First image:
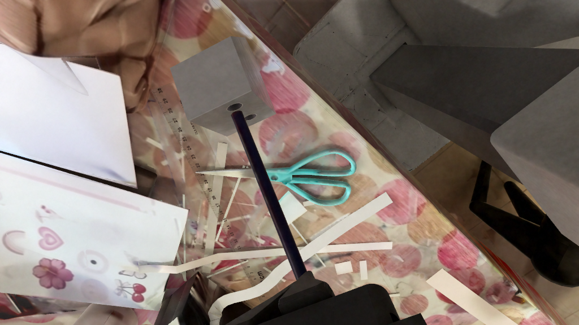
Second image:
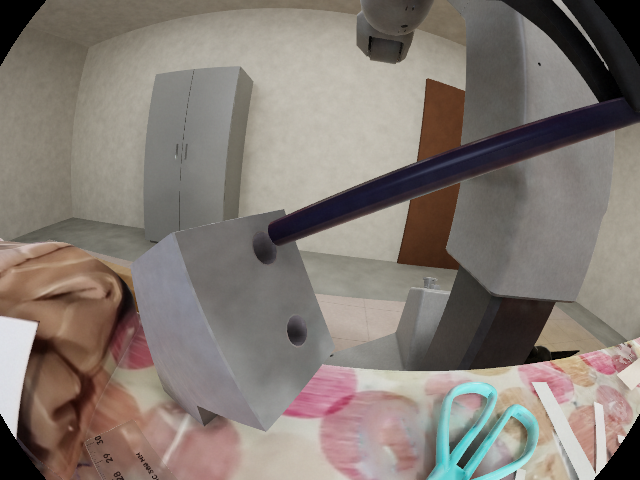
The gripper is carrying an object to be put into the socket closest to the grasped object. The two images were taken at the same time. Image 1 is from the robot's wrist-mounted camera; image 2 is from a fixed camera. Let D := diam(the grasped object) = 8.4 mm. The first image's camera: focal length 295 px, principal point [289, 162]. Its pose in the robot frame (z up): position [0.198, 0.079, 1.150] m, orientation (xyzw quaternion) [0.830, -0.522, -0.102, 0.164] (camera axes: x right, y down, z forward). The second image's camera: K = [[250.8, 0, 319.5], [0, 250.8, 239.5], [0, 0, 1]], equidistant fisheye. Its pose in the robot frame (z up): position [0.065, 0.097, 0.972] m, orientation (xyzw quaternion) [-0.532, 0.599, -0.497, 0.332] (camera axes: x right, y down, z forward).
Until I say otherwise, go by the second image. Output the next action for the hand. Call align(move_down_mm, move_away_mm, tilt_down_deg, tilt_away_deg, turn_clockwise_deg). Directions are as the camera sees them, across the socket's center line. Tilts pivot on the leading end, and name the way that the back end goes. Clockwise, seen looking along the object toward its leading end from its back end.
align(3.1, -0.5, 1, -2, 0)
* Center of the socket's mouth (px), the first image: [234, 107]
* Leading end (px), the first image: [236, 113]
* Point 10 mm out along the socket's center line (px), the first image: [239, 119]
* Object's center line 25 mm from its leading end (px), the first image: [249, 145]
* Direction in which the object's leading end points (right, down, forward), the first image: [-0.38, -0.90, 0.18]
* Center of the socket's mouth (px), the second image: [265, 248]
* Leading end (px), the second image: [275, 234]
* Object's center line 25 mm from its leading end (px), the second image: [345, 206]
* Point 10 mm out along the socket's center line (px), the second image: [288, 240]
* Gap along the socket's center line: 5.8 mm
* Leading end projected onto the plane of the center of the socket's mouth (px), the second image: [263, 239]
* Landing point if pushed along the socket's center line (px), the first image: [233, 105]
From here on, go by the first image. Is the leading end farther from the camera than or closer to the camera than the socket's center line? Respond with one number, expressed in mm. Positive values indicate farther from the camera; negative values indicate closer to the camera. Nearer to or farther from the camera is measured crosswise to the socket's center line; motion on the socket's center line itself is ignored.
-3.1
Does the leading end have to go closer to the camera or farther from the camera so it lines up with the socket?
Farther
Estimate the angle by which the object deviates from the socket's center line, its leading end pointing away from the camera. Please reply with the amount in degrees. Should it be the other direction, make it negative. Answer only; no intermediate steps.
1
